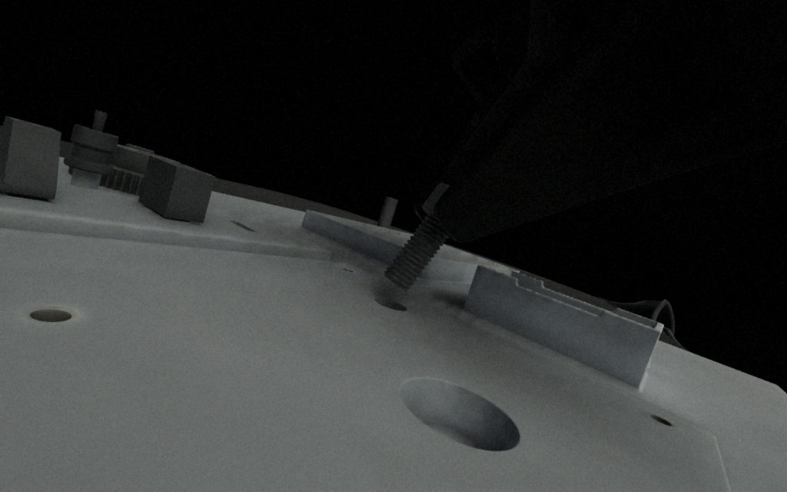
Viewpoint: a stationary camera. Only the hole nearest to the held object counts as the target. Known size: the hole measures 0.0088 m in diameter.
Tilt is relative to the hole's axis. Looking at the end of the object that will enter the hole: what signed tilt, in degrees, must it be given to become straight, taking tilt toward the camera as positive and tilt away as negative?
-7°

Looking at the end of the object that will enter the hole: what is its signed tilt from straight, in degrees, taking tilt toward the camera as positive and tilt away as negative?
7°

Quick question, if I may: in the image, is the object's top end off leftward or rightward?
It is off 19° rightward.

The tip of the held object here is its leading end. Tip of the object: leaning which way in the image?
Left
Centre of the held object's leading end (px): (395, 282)
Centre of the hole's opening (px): (390, 303)
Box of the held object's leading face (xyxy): [382, 273, 407, 292]
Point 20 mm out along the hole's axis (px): (413, 231)
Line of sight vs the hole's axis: 76°
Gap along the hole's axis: 5.7 mm
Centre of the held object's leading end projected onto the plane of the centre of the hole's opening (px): (388, 303)
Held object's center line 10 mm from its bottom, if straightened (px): (406, 246)
